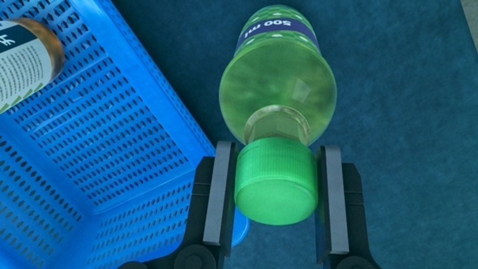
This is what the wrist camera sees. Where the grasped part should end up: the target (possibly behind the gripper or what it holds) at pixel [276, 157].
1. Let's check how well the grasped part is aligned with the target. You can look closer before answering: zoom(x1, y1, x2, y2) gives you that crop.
zoom(200, 50, 350, 200)
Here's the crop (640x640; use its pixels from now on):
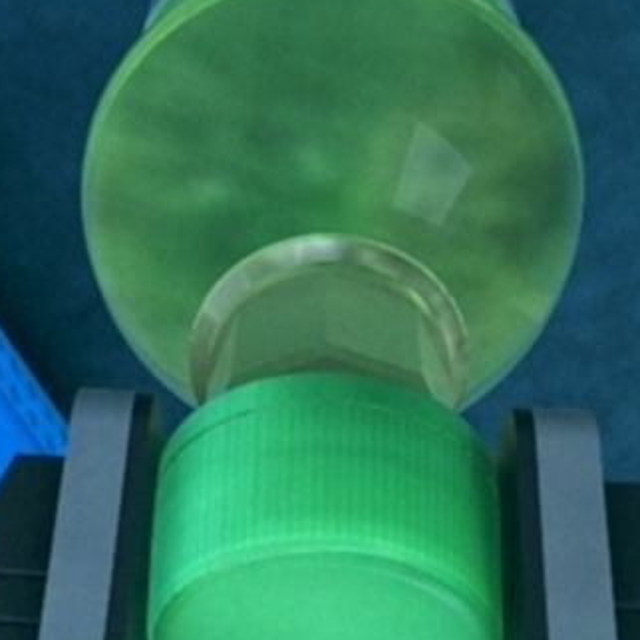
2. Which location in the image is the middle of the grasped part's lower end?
[325, 489]
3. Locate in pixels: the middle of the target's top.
[326, 459]
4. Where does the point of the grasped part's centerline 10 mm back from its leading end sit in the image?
[323, 578]
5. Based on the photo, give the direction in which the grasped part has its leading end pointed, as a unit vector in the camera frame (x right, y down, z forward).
[0.09, -0.70, 0.71]
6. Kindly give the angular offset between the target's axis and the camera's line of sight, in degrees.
33
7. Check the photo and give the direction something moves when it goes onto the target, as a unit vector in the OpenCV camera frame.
[0.10, -0.48, 0.87]
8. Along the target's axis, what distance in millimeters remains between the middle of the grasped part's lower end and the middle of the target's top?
10 mm
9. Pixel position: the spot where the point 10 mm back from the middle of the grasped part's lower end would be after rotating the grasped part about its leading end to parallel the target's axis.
[325, 555]
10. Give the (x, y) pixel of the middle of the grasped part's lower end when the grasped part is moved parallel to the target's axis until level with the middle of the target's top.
[325, 434]
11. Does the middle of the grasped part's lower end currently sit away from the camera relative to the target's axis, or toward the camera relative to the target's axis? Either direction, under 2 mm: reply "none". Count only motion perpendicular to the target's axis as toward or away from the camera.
Toward
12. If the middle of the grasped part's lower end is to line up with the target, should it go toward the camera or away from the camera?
Away
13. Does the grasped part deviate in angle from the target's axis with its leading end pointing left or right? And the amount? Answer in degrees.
1° right
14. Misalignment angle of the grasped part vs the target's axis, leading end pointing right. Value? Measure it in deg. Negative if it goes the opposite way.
1
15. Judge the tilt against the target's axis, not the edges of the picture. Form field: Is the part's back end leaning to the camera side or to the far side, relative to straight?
The back end leans 15° to the far side.
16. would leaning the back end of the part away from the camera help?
no
